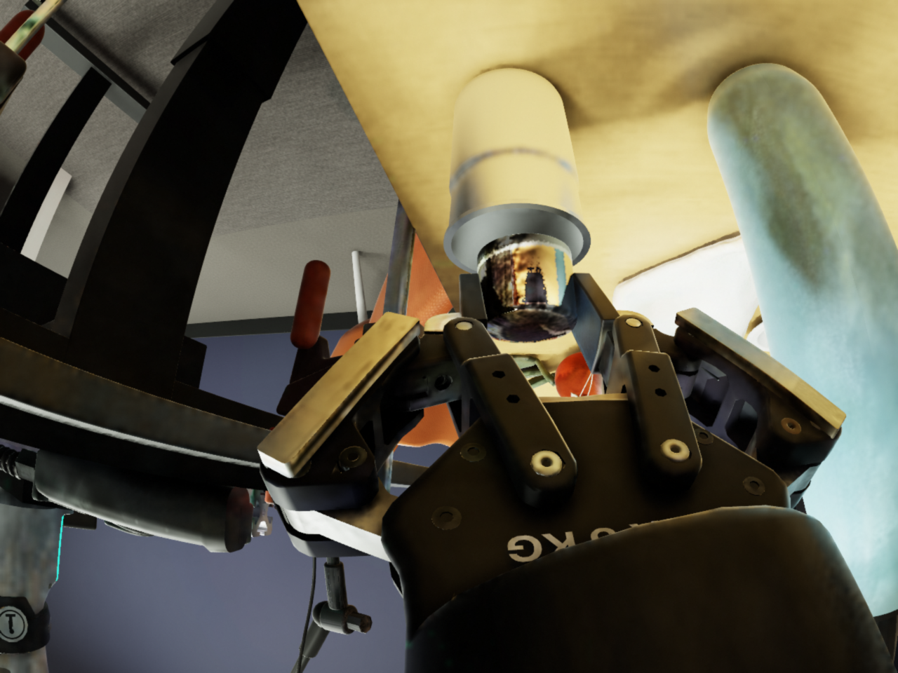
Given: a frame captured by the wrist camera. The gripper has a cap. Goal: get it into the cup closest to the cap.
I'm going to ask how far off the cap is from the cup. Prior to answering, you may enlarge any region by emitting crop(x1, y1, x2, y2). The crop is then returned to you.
crop(410, 140, 670, 400)
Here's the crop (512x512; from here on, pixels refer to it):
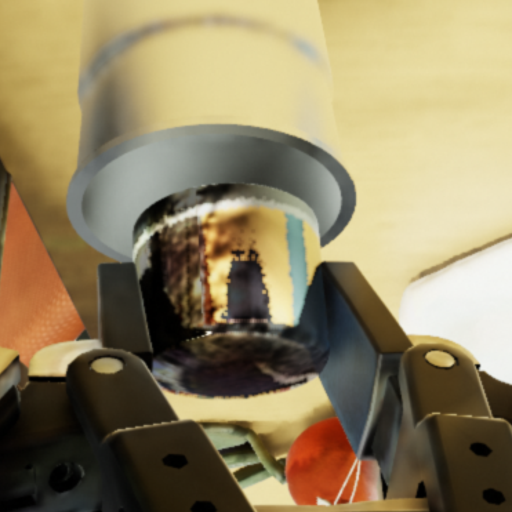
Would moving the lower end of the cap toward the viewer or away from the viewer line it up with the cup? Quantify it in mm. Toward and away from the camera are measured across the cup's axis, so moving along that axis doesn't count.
4.8 mm toward
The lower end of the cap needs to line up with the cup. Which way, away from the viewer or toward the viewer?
Toward
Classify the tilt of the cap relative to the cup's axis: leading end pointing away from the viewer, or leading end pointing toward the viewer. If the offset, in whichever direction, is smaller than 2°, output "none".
none
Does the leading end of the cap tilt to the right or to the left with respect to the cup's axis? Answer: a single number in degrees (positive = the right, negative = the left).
-1
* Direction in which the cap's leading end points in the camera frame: [0.02, -0.94, 0.34]
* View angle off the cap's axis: 60°
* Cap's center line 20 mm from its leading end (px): (230, 319)
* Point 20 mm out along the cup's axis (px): (215, 296)
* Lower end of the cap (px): (225, 229)
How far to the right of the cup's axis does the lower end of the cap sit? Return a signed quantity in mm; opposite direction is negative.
2.6
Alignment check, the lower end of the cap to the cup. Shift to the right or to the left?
Left
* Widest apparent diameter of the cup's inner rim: 257 px
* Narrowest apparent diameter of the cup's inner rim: 137 px
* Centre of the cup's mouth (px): (211, 206)
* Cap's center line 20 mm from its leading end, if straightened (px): (229, 319)
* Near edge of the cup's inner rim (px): (206, 129)
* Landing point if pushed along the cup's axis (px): (224, 218)
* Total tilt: 1°
